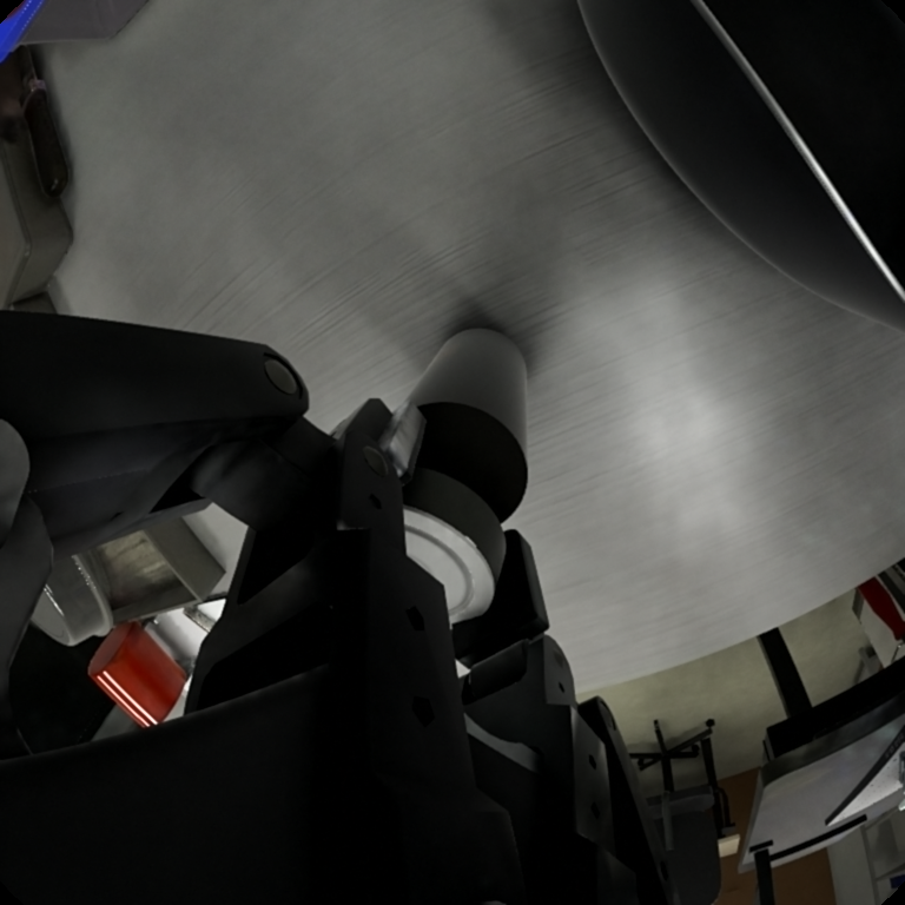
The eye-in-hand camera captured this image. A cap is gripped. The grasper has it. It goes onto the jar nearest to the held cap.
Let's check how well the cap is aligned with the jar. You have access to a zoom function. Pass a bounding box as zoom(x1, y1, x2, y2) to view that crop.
zoom(270, 300, 630, 660)
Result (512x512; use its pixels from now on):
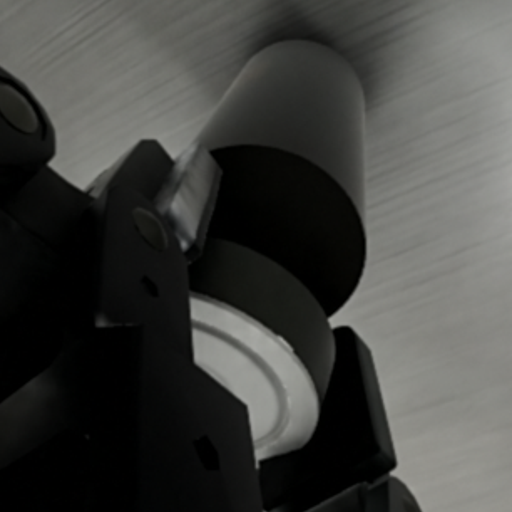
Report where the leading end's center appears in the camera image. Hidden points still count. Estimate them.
[215, 333]
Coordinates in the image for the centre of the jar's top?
[253, 250]
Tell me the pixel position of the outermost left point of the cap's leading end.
[107, 287]
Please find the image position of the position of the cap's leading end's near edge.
[242, 245]
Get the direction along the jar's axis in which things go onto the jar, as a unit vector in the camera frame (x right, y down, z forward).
[0.15, -0.46, 0.87]
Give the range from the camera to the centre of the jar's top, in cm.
11.0 cm
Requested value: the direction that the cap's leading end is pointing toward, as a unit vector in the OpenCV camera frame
[0.27, -0.55, 0.79]
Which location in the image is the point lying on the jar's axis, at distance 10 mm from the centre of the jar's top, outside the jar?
[244, 280]
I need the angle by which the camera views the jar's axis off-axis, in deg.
32.2°
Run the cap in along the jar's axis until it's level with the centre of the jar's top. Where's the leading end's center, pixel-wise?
[232, 284]
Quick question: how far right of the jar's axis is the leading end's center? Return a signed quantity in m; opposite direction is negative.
-0.0017
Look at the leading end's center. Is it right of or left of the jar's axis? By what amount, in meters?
left, 0.0017 m
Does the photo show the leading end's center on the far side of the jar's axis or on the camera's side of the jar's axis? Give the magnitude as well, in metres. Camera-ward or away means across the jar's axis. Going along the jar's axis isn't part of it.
far side, 0.0088 m
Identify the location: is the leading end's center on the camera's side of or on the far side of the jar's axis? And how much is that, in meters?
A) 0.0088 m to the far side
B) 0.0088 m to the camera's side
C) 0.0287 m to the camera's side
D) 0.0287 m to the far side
A
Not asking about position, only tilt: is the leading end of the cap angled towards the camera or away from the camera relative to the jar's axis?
towards
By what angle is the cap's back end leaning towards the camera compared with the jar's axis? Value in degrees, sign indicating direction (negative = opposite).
-8.3
